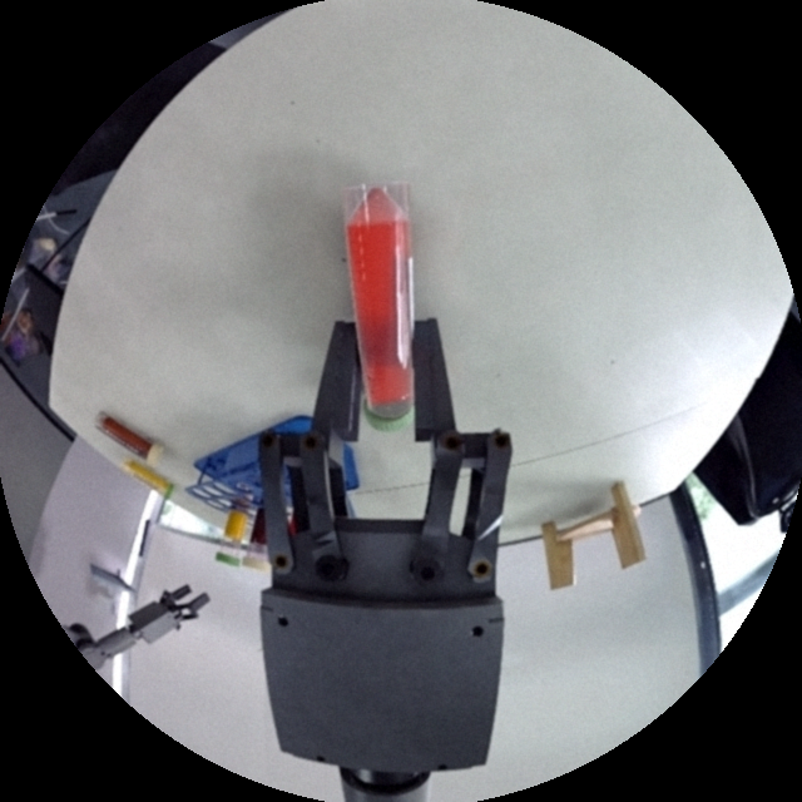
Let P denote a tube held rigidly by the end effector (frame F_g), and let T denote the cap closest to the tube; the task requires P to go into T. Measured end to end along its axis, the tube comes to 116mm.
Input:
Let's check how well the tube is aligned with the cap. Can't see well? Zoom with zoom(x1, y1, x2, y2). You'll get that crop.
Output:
zoom(260, 230, 560, 530)
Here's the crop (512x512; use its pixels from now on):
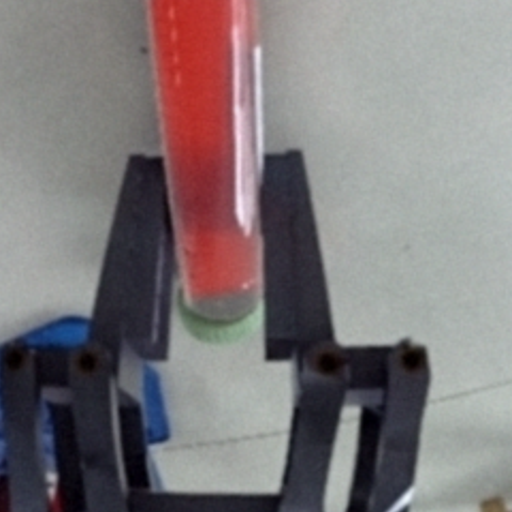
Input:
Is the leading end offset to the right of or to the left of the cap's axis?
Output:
Right
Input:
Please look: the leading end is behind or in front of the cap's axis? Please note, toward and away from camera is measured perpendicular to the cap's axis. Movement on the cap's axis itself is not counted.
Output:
In front
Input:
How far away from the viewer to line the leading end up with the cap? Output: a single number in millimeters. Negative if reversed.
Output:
14.9
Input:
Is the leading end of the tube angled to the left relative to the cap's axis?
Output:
Yes
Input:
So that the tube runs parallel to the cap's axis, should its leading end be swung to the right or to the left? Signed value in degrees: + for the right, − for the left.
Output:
5
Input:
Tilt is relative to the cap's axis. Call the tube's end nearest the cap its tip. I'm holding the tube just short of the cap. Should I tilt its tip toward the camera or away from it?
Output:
Away from the camera.
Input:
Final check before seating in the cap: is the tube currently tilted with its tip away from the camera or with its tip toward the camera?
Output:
It is tilted with its tip 4° toward the camera.
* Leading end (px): (223, 292)
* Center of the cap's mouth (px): (219, 293)
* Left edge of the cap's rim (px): (183, 300)
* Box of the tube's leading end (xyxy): [184, 267, 263, 321]
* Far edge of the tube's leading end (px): (218, 268)
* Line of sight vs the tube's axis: 48°
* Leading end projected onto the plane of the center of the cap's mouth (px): (229, 321)
